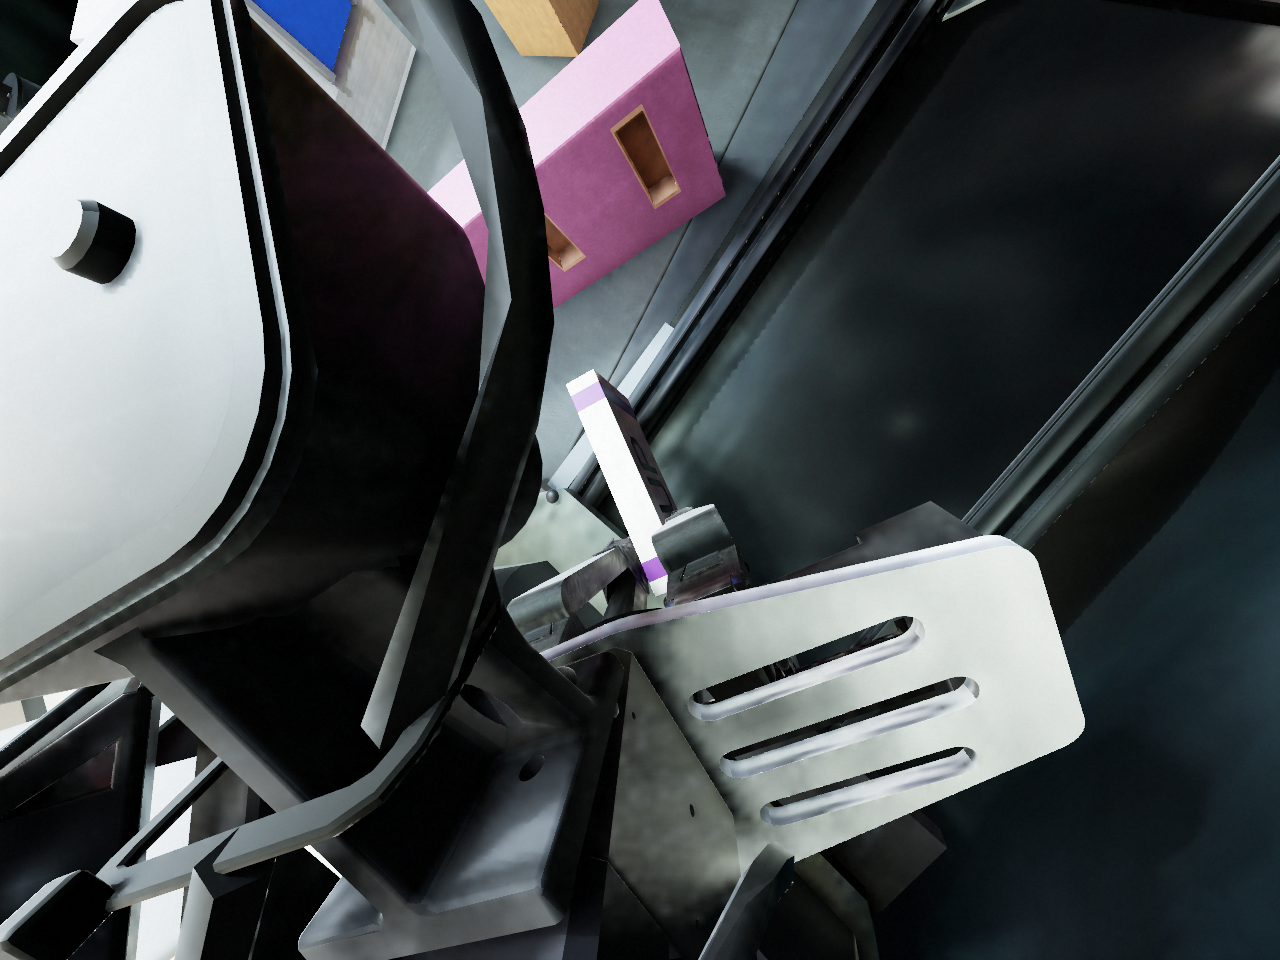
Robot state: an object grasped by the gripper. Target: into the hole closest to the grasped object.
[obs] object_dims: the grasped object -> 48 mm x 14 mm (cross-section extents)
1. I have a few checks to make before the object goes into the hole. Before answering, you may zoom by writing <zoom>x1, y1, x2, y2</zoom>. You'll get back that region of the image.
<zoom>320, 0, 950, 630</zoom>
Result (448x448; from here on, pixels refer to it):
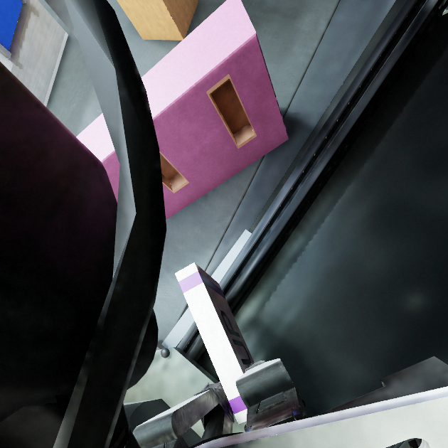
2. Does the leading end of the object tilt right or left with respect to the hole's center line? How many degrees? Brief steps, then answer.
Leading end at (199, 278)
50 mm back along its center line: (228, 345)
If it were straight, that would be at (222, 347)
The difference has a component of 6.1 px right
At about 1.56 px/mm, that's 6.1 / 1.56 = 3.9 mm
Its back end leans asin(3.9 / 50) = 4° that way, so its leading end points left
Answer: Left, 4°
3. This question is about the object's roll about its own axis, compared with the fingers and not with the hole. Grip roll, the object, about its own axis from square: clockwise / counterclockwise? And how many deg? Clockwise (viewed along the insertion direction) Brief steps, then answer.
Across its leading end, its midline runs from (190, 283) to (208, 273)
Square in the fingers, that would run from (190, 283) to (208, 273)
So it's rolled about 0°
Answer: 0°
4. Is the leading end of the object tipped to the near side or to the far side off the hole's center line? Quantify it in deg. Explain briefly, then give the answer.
If it were straight, the object would be seen about 65° from end-on
It's seen about 66° from end-on
Its back end leans 66 - 65 = 1° to the far side, so its leading end points to the near side
Answer: Near side, 1°
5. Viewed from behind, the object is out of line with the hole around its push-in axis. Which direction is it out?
Clockwise
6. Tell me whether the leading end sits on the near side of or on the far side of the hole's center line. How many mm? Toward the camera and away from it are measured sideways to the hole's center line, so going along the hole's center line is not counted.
Near side, 7.5 mm
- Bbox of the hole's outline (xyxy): [133, 141, 187, 191]
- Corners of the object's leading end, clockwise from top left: (174, 273), (194, 261), (218, 283), (202, 291)
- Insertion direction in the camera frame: [-0.32, -0.93, 0.20]
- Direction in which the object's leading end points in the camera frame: [-0.39, -0.90, 0.18]
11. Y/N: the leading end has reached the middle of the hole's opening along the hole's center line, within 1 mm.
No
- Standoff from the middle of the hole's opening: 98.2 mm
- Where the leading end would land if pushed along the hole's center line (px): (159, 161)
